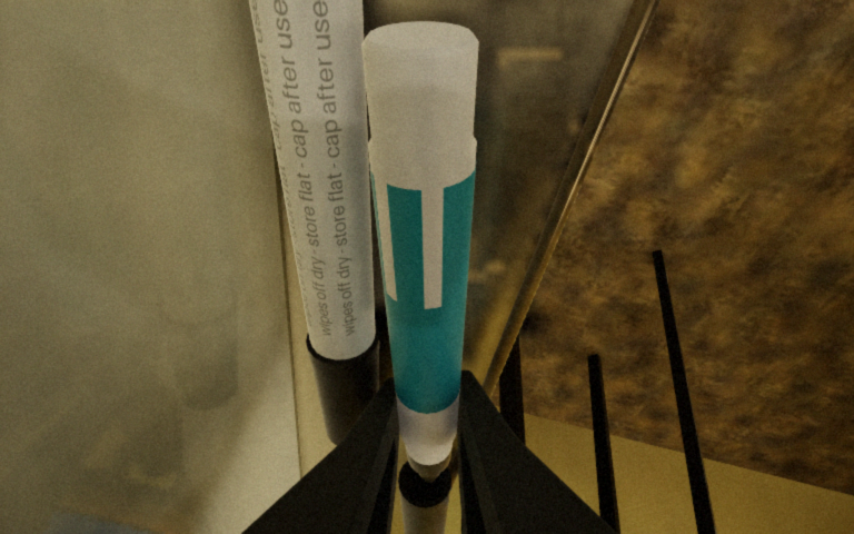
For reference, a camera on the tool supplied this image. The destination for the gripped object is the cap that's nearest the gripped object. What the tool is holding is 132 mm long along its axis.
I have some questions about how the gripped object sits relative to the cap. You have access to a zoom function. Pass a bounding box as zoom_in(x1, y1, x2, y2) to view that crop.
zoom_in(370, 410, 490, 530)
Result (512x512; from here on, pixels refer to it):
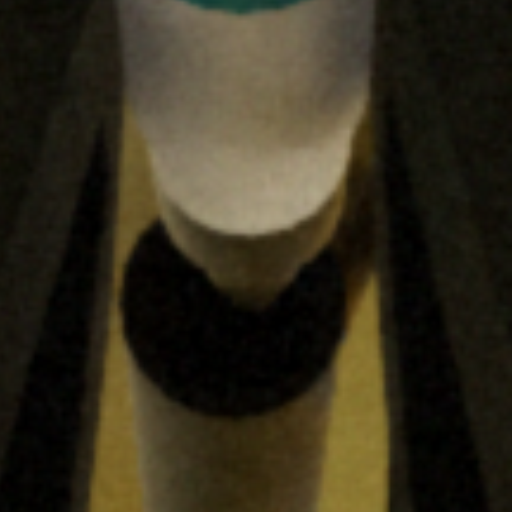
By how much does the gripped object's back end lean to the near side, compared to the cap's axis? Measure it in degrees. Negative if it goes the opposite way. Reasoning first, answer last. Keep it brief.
If it were straight, the gripped object would be seen about 26° from end-on
It's seen about 21° from end-on
Its back end leans 26 - 21 = 5° to the near side, so its leading end points to the far side
=> 5
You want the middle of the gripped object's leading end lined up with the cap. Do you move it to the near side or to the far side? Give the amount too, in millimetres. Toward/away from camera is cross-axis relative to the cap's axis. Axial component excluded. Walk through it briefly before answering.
Leading end at (252, 295), cap at (233, 297)
Gap along the axis ≈ 1.2 mm
Pushed straight in, it lands at (252, 303)
Its miss has a component of 6.2 px to the near side
Scale that way ≈ 13.1 px/mm
Offset = 6.2 / 13.1 = 0.5 mm
=> 0.5 mm to the far side
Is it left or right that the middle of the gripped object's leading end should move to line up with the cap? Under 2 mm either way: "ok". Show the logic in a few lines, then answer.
Leading end at (252, 295), cap at (233, 297)
Gap along the axis ≈ 1.2 mm
Pushed straight in, it lands at (252, 303)
Its miss has a component of 19.6 px right
Scale that way ≈ 12.84 px/mm
Offset = 19.6 / 12.84 = 1.5 mm
=> ok
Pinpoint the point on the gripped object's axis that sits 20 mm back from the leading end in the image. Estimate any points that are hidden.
(250, 178)
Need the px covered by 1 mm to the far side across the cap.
13.1
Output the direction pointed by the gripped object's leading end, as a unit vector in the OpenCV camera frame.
[0.01, 0.74, 0.67]
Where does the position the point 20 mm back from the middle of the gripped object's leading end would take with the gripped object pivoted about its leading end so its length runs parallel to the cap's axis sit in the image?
(256, 157)
